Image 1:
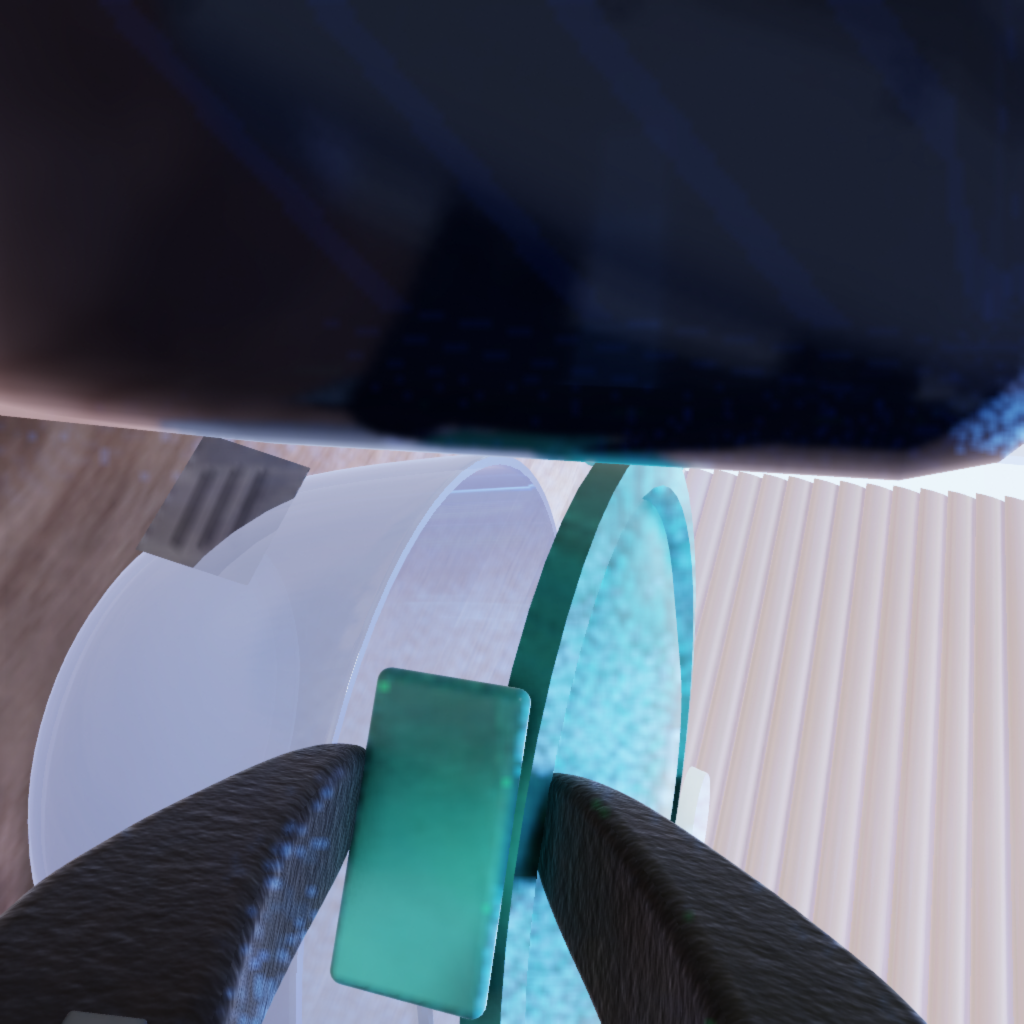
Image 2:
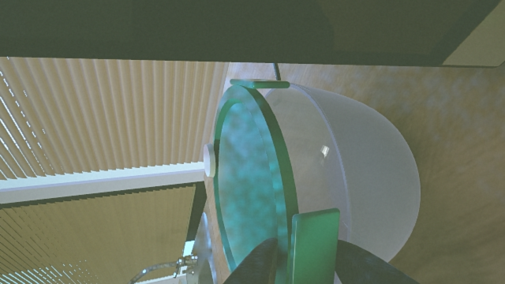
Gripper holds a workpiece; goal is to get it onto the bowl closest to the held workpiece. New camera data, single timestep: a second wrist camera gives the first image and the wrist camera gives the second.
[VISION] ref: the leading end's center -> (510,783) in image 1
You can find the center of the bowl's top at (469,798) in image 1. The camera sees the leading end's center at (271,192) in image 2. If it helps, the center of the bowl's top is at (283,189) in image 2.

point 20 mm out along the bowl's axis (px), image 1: (565,818)
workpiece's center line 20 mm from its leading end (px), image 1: (605,801)
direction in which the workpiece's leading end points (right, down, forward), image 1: [-0.94, -0.11, 0.32]
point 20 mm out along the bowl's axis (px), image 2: (255,192)
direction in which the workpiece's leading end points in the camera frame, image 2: [0.94, -0.07, 0.34]
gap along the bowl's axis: 6.1 mm
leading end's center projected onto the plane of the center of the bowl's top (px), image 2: (279,191)
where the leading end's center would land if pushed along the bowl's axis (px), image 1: (482,777)

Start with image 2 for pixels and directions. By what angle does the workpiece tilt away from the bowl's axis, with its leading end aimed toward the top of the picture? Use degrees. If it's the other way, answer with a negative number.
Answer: 0.4

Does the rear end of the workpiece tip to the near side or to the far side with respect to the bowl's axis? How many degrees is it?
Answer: 0.7° to the near side

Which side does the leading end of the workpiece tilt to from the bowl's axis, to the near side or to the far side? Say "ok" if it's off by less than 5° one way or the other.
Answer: ok

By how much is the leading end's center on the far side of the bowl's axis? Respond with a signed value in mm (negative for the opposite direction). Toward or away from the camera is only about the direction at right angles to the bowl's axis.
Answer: 7.1
